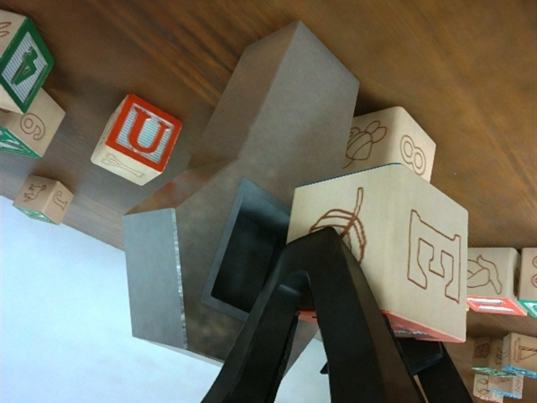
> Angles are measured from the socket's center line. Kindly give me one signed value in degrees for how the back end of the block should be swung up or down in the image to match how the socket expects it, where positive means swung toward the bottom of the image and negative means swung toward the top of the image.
+3°
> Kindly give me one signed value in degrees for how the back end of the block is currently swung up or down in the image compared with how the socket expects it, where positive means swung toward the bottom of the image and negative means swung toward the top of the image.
-3°
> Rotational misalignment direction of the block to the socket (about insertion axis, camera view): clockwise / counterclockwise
counterclockwise
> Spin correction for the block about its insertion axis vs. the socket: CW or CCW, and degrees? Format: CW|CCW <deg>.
CW 6
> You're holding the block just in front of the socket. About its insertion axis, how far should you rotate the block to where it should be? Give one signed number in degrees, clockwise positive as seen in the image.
+6°
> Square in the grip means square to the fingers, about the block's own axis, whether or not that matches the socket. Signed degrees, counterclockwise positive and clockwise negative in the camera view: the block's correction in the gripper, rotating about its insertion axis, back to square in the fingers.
-14°
